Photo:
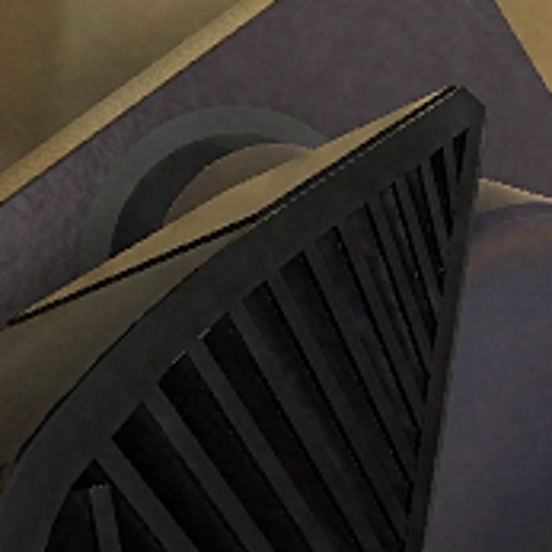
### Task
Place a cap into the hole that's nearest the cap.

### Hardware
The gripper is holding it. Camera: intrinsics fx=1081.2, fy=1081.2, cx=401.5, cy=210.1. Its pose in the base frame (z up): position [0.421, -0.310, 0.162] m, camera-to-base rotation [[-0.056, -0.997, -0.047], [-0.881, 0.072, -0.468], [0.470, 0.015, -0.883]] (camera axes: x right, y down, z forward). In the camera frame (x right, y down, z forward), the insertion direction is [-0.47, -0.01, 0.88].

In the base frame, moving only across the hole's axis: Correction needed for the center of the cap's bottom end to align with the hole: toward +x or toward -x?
-x
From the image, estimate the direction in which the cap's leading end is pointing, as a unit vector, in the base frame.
[0.22, 0.06, -0.97]
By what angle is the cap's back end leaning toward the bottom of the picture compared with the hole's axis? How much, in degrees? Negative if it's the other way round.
12
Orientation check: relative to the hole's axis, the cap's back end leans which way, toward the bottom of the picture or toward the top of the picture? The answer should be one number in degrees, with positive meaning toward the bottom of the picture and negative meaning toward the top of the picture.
12
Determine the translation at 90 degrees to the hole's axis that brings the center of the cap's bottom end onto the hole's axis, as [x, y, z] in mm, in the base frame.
[-1.6, -2.1, 0.0]
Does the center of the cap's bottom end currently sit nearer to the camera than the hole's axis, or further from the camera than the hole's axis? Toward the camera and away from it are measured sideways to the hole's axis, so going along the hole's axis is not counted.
nearer
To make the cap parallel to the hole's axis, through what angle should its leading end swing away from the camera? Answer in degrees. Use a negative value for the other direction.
7
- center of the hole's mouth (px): (242, 266)
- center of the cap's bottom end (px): (267, 261)
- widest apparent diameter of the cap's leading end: 241 px
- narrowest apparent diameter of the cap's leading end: 210 px
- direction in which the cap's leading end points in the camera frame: [-0.52, -0.23, 0.82]
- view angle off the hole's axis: 20°
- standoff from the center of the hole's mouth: 14 mm
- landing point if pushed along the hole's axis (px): (225, 255)
